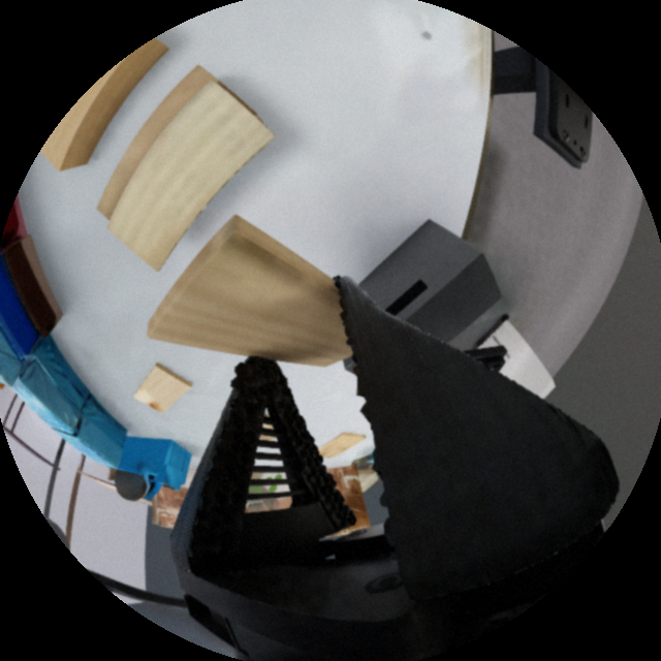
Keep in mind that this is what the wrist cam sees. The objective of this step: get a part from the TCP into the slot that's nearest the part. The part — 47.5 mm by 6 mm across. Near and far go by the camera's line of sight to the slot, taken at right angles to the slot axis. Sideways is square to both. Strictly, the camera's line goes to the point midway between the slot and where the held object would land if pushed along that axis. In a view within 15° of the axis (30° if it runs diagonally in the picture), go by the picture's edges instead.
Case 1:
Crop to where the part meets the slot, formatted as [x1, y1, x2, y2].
[160, 130, 500, 470]
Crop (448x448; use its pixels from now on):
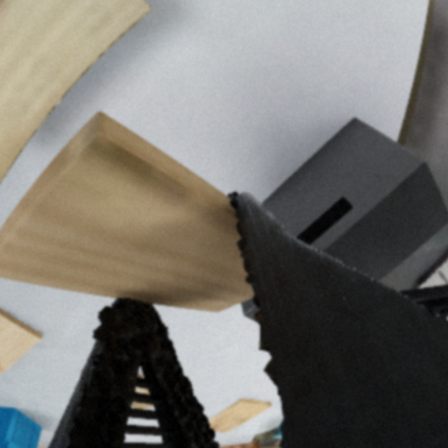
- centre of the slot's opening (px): [305, 239]
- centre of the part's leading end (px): [261, 287]
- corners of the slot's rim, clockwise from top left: [261, 266], [343, 195], [353, 207], [266, 281]
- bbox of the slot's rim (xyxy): [261, 195, 353, 281]
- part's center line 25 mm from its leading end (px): [231, 277]
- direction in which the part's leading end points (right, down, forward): [0.52, 0.20, 0.83]
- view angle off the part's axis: 26 degrees
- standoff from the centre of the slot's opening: 9.5 mm
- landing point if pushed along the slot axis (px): [275, 295]
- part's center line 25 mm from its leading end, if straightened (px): [216, 259]

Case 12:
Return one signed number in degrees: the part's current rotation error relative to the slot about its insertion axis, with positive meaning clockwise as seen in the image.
11

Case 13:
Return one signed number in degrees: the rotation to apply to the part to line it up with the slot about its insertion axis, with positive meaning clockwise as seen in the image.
-11

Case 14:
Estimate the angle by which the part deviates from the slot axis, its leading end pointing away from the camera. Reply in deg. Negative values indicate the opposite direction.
26

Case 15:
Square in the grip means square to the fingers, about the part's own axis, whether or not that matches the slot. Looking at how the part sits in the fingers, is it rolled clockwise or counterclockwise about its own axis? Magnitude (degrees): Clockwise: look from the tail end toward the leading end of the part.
11 degrees clockwise

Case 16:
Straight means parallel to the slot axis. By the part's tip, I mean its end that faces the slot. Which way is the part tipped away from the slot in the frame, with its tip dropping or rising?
rising
